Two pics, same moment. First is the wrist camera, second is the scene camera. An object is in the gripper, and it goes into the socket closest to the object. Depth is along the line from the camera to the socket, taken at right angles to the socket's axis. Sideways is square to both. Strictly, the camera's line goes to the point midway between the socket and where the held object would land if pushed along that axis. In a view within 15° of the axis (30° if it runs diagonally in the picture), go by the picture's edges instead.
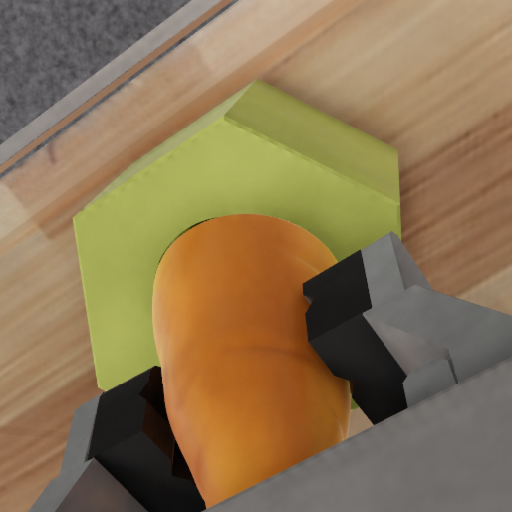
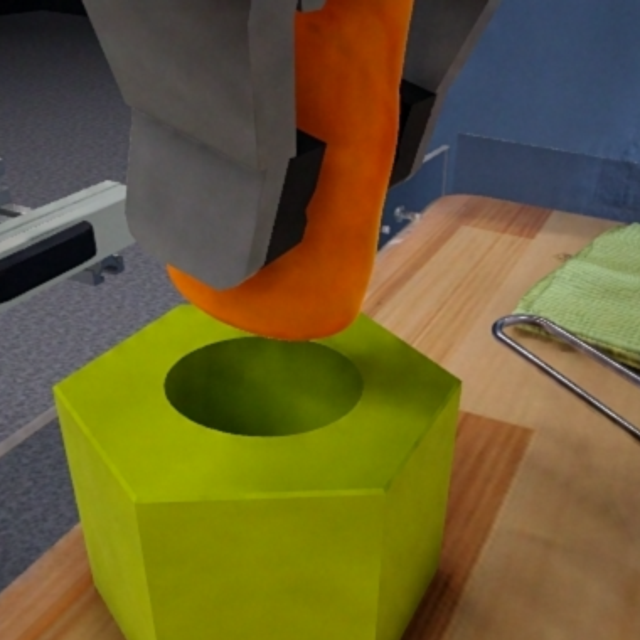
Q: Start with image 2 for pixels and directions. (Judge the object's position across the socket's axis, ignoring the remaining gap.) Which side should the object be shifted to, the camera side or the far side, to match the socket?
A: The camera side, 7 mm.

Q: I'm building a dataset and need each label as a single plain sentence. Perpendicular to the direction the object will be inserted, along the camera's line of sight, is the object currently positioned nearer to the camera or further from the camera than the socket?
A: It is positioned further from the camera.

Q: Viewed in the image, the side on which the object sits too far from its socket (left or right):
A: Right

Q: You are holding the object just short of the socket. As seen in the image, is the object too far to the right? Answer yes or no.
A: Yes

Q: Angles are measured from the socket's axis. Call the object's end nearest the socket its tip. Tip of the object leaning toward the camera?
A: No

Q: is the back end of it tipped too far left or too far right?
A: right

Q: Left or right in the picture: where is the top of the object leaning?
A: Right
